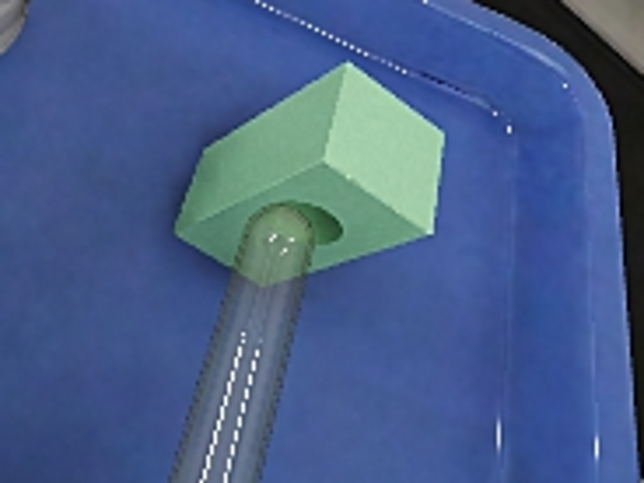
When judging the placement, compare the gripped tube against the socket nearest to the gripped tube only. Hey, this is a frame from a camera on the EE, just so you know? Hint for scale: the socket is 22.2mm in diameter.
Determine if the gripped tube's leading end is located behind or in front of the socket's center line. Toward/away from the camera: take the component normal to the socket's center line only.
In front
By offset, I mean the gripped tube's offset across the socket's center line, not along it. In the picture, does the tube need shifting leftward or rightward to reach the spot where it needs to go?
It needs shifting rightward.
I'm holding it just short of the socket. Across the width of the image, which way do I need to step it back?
To the right.
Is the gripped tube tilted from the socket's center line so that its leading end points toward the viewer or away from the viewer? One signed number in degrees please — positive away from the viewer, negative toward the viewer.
0
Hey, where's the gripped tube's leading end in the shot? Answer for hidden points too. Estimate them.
(286, 209)
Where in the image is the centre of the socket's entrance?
(303, 223)
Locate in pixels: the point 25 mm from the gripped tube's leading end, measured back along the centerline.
(263, 296)
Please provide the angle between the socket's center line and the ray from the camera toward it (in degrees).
61
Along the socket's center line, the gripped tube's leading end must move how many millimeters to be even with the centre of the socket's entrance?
1.1 mm
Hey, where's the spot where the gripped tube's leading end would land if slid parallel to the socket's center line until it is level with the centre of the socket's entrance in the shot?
(287, 206)
